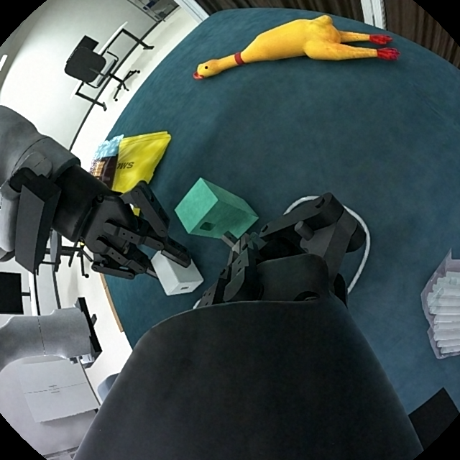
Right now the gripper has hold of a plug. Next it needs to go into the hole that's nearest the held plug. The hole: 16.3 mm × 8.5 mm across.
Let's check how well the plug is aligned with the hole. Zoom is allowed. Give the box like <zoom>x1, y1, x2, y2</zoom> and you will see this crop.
<zoom>170, 180, 270, 280</zoom>
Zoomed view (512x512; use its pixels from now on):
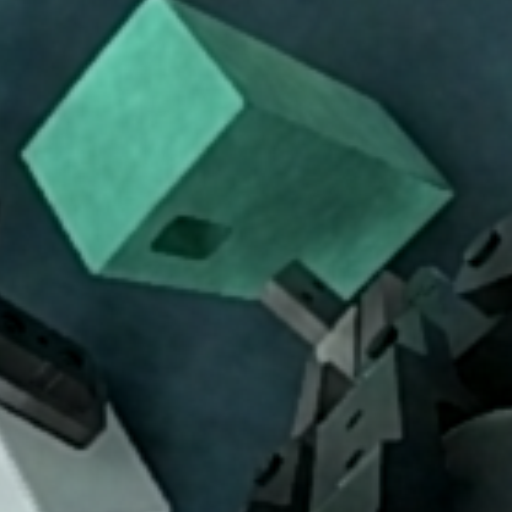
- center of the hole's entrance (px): [191, 238]
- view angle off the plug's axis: 86°
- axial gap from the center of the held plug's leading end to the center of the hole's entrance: 14.8 mm
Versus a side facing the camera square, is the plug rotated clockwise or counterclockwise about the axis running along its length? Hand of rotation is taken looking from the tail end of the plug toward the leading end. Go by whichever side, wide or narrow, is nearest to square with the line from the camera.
counterclockwise
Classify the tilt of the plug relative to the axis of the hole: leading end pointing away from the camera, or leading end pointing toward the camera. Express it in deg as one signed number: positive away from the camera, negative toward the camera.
-22
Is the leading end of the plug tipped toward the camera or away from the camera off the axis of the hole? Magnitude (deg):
22° toward
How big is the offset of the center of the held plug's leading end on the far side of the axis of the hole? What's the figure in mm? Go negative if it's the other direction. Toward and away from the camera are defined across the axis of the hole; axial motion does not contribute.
-0.7
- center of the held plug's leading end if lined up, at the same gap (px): [237, 305]
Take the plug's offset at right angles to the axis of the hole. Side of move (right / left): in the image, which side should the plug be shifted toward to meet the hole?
Left
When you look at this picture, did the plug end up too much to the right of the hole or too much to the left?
right
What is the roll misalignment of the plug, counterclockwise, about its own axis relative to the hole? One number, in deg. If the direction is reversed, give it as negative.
6
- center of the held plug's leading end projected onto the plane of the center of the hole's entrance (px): [228, 210]
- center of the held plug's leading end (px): [276, 276]
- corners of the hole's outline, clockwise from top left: [176, 213], [237, 228], [205, 262], [143, 250]
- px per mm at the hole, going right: 6.1
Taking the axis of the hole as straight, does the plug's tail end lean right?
yes
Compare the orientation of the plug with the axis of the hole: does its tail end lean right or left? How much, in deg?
14° right
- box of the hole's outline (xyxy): [143, 213, 237, 262]
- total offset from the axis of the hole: 7.6 mm
